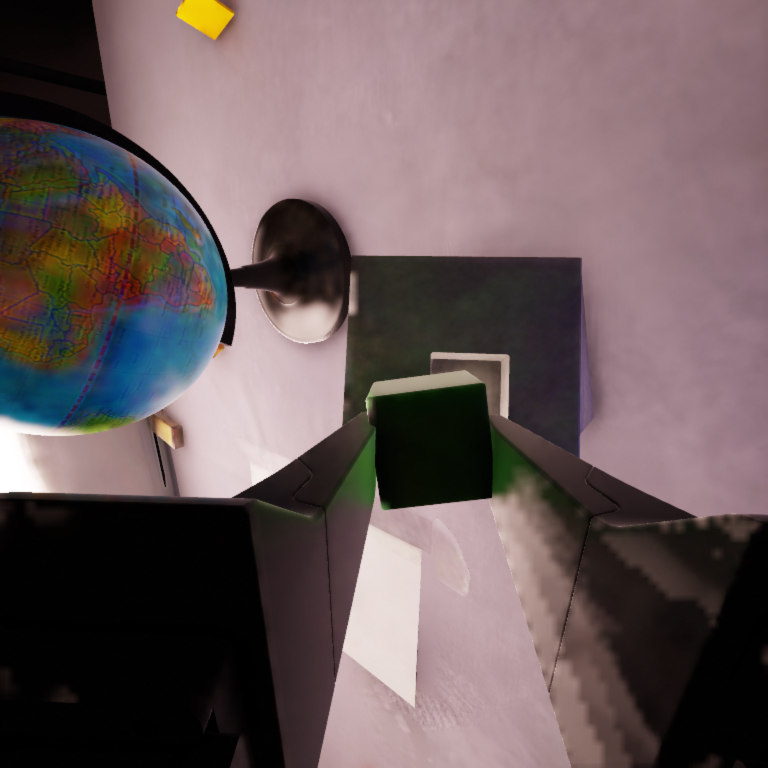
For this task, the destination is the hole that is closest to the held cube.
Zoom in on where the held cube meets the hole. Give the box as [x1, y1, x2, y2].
[320, 330, 570, 580]
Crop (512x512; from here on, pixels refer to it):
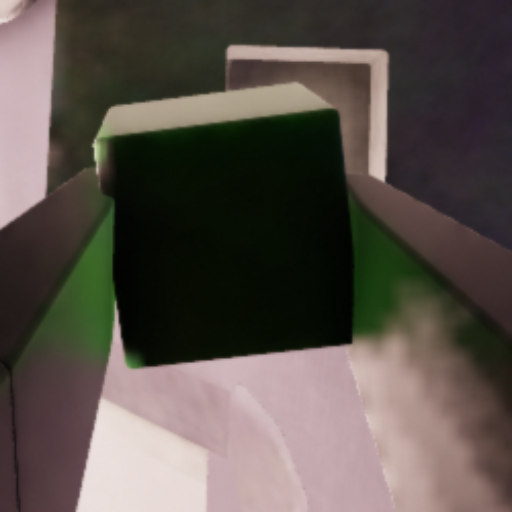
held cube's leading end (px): [215, 188]
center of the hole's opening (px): [304, 126]
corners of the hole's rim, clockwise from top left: [226, 45], [388, 50], [384, 211], [220, 203]
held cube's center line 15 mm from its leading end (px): [222, 215]
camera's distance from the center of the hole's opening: 15.4 cm
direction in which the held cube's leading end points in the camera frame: [0.04, -0.14, 0.99]
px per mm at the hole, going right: 5.8
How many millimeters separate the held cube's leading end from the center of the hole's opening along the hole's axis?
Can't tell exactly from nearly end-on: about 26 to 43 mm. A side view would settle it.
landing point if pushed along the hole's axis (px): [215, 187]
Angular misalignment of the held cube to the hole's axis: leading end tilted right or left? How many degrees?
3 degrees left
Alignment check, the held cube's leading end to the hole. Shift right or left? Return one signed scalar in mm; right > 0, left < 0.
15
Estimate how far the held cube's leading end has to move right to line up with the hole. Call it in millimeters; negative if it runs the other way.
15
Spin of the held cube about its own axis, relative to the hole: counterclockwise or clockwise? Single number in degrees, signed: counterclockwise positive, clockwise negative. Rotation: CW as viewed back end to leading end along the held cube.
10
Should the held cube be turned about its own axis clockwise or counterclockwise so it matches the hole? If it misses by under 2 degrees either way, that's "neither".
clockwise
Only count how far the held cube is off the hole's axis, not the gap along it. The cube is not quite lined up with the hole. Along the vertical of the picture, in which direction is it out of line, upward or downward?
Downward
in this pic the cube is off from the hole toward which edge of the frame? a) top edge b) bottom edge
b
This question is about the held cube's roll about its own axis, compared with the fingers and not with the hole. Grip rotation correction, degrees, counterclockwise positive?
-9°
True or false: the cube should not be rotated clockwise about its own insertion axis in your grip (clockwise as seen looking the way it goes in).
False
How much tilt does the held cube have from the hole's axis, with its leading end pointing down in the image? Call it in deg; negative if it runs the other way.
-13
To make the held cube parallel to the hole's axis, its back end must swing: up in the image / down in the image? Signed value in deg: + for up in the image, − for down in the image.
13
